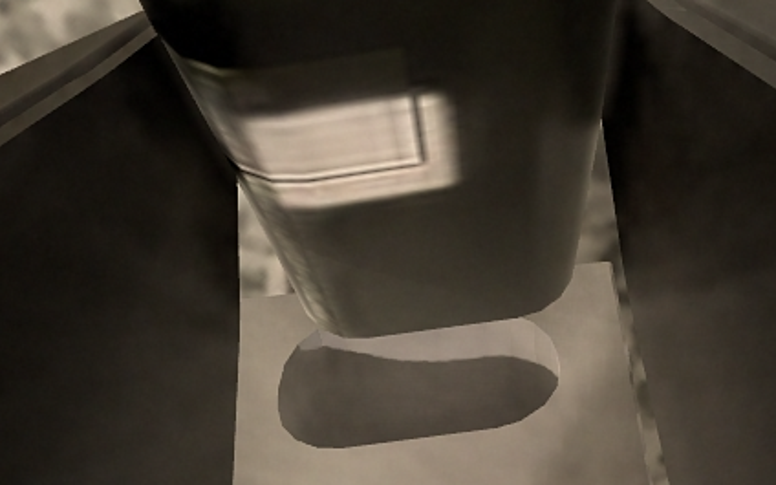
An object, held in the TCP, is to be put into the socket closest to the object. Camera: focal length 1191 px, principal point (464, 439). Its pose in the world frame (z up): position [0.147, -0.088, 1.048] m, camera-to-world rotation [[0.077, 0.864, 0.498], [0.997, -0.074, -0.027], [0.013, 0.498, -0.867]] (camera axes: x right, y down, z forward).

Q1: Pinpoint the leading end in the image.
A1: (436, 267)
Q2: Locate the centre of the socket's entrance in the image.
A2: (417, 374)
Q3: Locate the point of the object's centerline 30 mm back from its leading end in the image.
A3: (408, 96)
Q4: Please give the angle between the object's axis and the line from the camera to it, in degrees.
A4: 21 degrees
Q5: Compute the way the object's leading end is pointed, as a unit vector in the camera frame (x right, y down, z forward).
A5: [0.04, 0.22, 0.97]
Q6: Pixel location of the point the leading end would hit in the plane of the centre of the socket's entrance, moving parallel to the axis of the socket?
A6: (451, 366)
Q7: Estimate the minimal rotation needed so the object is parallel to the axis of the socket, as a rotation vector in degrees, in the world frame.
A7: [1, -23, 1]
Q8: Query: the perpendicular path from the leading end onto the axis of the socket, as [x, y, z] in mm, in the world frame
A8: [0.3, -3.3, 0.6]
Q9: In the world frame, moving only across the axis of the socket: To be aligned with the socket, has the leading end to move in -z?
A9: no
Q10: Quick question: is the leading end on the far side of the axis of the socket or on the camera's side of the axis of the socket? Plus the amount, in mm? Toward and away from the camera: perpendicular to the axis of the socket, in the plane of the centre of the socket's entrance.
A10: far side, 0.4 mm
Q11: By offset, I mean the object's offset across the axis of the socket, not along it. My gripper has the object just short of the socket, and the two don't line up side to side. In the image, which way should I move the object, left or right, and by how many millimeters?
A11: Left, 3.3 mm
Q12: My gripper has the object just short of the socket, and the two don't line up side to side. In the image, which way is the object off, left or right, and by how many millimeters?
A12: Right, 3.3 mm
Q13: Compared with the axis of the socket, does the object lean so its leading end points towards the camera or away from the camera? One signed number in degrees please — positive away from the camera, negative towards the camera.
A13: +23
